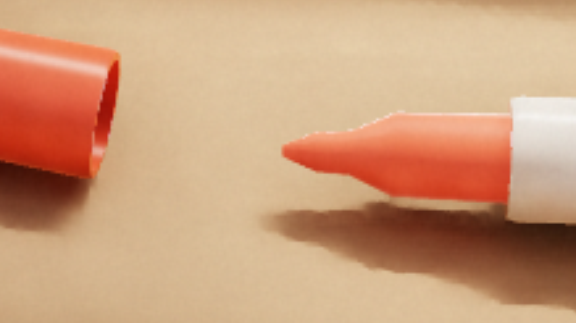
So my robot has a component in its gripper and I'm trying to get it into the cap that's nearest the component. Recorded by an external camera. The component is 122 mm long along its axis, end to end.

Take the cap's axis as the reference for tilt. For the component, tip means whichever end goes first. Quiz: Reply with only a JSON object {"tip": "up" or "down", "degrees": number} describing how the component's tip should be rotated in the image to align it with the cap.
{"tip": "up", "degrees": 9}

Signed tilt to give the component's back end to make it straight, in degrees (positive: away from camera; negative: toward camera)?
-4°

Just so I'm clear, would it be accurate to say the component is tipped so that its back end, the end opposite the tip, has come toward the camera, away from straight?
No
